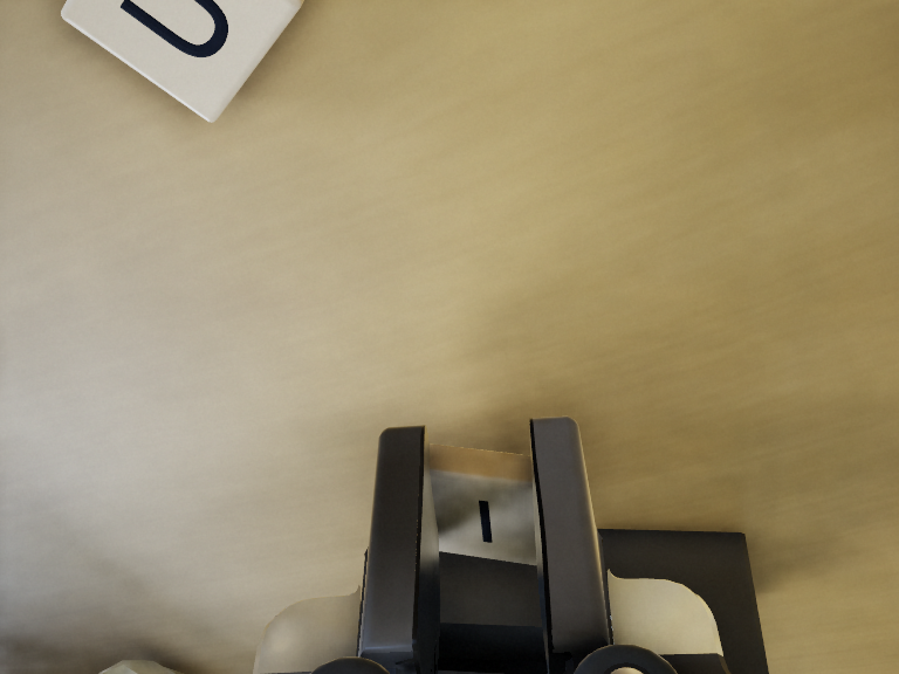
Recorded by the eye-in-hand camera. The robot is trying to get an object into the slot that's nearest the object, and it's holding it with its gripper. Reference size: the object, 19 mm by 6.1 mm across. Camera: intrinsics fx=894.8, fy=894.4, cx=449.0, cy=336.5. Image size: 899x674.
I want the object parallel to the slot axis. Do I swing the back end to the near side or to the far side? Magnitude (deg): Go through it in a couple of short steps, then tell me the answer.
If it were straight, the object would be seen about 35° from end-on
It's seen about 37° from end-on
Its back end leans 37 - 35 = 2° to the far side, so its leading end points to the near side
Answer: 2° to the near side
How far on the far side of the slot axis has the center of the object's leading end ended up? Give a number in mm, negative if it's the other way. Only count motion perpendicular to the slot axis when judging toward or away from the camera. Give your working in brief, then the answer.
Leading end at (493, 545), slot at (482, 648)
Gap along the axis ≈ 12.5 mm
Pushed straight in, it lands at (498, 588)
Its miss has a component of 56.9 px to the far side
Scale that way ≈ 5.55 px/mm
Offset = 56.9 / 5.55 = 10.3 mm
Answer: 10.3
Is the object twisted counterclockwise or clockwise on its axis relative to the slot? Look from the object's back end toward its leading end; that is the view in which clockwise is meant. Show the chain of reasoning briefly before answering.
Across its leading end, its midline runs from (435, 536) to (553, 553)
Matched to the slot, that would run from (434, 543) to (554, 546)
So it's rolled about 8° clockwise
Answer: Clockwise
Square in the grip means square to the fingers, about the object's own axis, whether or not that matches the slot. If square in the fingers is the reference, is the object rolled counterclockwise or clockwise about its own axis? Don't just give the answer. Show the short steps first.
Across its leading end, its midline runs from (435, 536) to (553, 553)
Square in the fingers, that would run from (433, 548) to (554, 542)
So it's rolled about 14° clockwise
Answer: Clockwise
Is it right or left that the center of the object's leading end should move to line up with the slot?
Left
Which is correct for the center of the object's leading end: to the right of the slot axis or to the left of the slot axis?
Right
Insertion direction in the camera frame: [0.09, 0.74, 0.67]
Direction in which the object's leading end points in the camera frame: [0.09, 0.77, 0.63]
